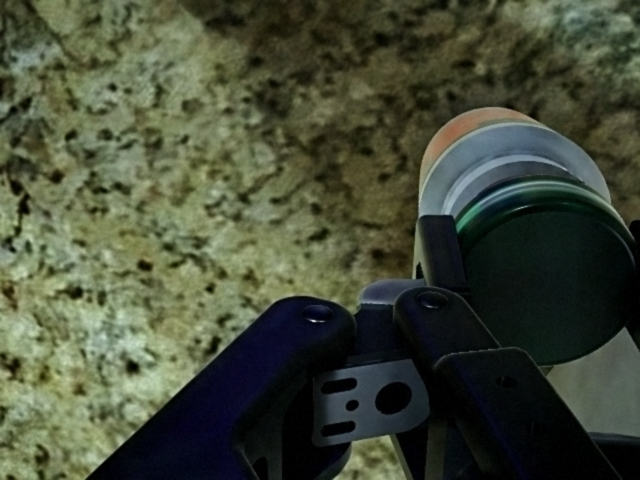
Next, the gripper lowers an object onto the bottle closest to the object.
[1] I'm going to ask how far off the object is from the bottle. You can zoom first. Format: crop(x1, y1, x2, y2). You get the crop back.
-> crop(330, 80, 640, 390)
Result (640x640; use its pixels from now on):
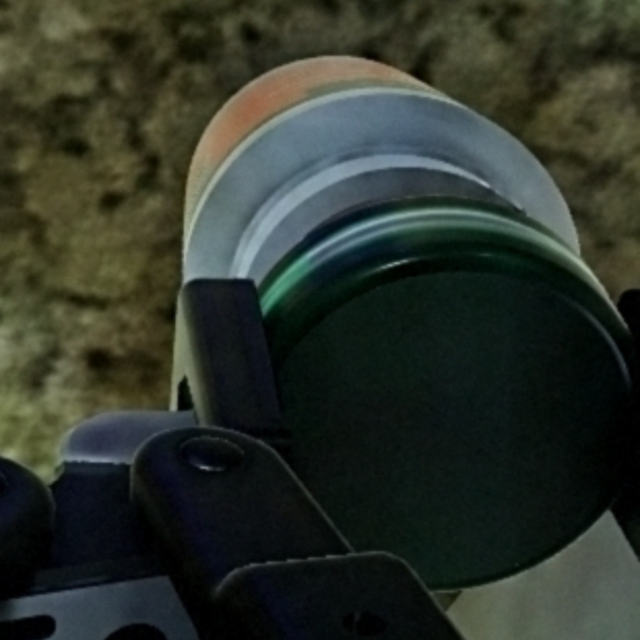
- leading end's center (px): [417, 368]
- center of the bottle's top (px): [400, 327]
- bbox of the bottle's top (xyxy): [236, 166, 569, 482]
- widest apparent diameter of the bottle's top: 335 px
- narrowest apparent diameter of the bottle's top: 311 px
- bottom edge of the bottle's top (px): [390, 482]
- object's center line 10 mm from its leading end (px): [435, 415]
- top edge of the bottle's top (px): [410, 165]
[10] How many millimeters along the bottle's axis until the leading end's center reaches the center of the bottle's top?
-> Unclear when looking along the axis: roughly 6 to 26 mm. A look from the side would help.
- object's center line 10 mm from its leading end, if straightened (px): [431, 393]
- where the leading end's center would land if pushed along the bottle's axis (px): [397, 329]
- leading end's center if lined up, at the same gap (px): [421, 365]
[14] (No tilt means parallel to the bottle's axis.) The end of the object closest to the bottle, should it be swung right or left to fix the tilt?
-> It should be swung right.
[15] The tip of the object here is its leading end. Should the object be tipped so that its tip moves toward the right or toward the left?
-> Its tip should move toward the right.
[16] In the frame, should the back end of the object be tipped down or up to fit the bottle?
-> up
